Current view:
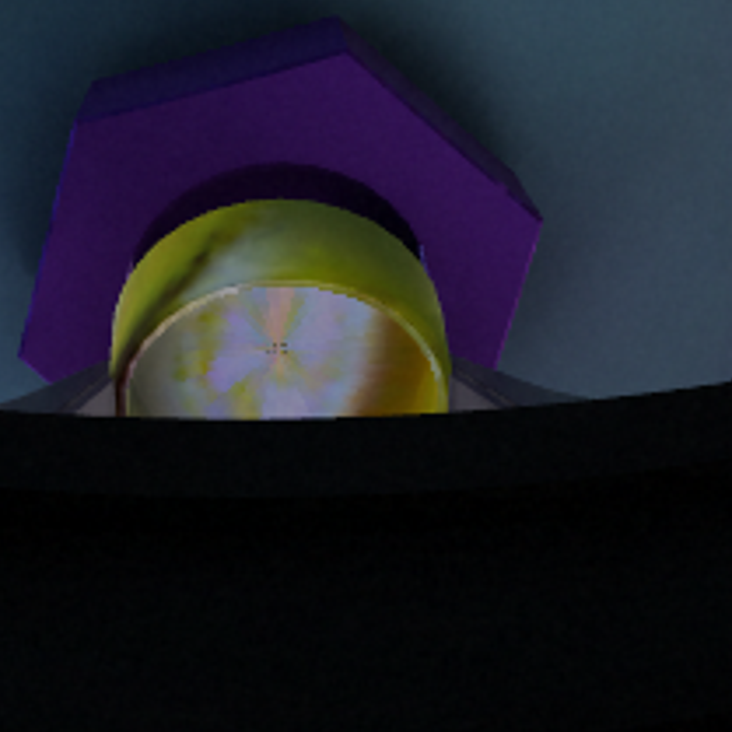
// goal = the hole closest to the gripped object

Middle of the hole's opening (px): (278, 300)
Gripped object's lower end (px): (277, 338)
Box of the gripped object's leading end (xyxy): [114, 196, 440, 463]
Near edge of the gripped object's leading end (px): (271, 195)
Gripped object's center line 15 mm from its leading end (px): (281, 403)
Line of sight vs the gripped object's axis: 30 deg
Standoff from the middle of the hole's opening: 18.5 mm
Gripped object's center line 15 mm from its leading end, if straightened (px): (280, 395)
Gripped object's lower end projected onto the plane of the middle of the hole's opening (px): (275, 279)
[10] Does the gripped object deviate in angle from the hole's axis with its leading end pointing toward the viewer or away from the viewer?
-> Toward
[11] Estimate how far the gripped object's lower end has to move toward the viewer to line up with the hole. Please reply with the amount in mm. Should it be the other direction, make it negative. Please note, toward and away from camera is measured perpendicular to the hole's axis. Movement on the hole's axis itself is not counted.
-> -3.2
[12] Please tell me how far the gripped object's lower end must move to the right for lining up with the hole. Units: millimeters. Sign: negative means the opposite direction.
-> +0.3
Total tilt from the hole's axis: 4 deg
